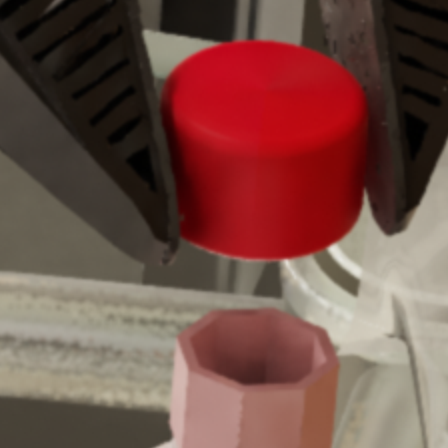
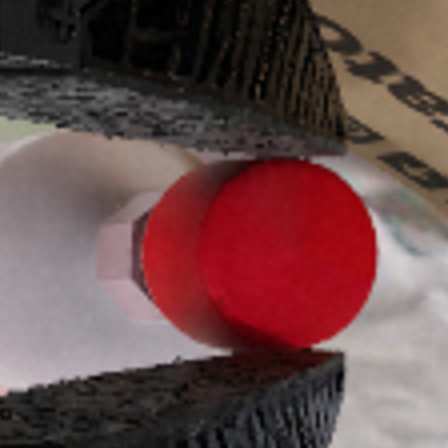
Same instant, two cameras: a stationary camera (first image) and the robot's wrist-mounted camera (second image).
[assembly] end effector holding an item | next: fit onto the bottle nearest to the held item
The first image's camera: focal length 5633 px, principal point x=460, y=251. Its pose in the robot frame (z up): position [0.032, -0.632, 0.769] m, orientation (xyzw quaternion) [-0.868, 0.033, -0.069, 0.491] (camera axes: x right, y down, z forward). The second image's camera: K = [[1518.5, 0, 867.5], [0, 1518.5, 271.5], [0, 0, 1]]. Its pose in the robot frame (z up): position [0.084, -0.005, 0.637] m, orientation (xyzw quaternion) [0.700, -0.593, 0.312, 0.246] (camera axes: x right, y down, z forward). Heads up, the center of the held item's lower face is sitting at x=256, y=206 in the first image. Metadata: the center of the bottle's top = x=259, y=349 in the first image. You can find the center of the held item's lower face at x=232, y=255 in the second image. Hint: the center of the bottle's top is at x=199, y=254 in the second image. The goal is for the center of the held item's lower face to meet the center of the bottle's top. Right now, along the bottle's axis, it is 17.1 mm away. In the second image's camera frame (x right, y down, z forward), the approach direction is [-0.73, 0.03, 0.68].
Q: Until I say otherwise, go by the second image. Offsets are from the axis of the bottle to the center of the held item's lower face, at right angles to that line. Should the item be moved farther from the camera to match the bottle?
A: Yes
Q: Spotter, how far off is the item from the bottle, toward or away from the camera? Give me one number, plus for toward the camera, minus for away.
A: +3.2 mm
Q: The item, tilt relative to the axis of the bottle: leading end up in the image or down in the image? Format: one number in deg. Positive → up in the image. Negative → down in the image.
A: 1
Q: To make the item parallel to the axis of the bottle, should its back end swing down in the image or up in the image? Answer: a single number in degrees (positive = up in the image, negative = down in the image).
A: 1
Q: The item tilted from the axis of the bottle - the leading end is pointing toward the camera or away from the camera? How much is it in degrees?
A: Toward, 4 degrees
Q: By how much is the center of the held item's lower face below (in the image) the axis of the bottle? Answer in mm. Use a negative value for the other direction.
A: 0.5
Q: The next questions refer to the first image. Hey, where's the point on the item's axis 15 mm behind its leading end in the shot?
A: x=265, y=94
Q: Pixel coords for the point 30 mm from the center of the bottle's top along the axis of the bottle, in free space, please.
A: x=277, y=119
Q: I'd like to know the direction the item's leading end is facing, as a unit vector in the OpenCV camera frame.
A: [-0.09, 0.82, 0.57]
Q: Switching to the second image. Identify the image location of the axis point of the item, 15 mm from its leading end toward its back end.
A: x=296, y=253
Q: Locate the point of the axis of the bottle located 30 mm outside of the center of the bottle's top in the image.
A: x=305, y=246
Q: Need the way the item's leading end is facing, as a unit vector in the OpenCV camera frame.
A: [-0.77, 0.01, 0.63]
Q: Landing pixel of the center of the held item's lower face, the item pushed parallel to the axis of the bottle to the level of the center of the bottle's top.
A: x=175, y=259
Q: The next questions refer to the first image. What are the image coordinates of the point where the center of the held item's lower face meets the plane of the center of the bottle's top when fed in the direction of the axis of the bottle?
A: x=245, y=335
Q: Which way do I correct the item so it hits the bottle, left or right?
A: right
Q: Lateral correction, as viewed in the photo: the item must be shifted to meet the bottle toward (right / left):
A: Right
